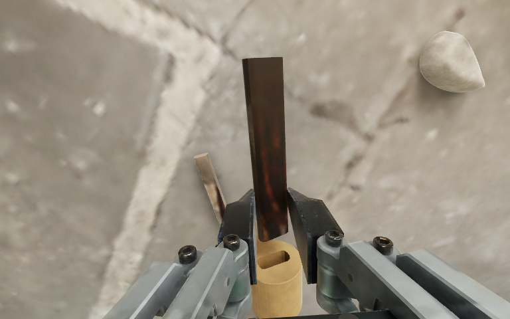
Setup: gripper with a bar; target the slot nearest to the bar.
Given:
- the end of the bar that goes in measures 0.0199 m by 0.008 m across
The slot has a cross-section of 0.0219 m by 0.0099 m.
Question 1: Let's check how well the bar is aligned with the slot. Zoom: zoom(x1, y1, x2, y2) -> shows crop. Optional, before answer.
zoom(190, 100, 370, 280)
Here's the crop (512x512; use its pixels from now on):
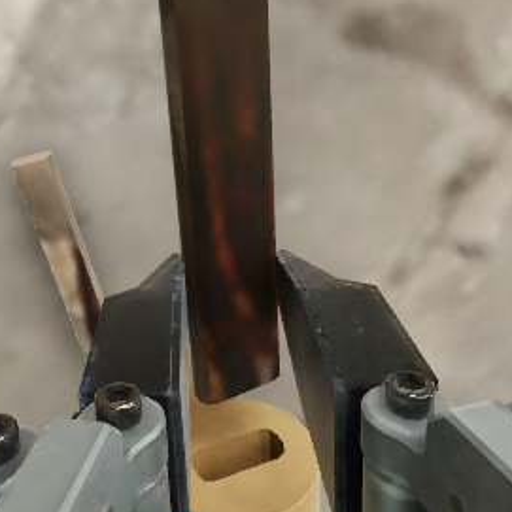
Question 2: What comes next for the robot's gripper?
Turn the bar 6.3° clockwise, as seen from its tail end. Then slide it straight in.
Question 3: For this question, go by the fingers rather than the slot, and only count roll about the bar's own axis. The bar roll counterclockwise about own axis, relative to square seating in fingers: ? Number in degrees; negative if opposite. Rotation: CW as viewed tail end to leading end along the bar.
26.3
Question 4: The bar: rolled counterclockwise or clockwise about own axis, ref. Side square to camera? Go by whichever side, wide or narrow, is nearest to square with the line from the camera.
counterclockwise
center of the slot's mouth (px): (238, 453)
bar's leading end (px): (237, 381)
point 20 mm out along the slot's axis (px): (234, 383)
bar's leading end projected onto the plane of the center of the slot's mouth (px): (240, 454)
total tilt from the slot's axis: 0.3°
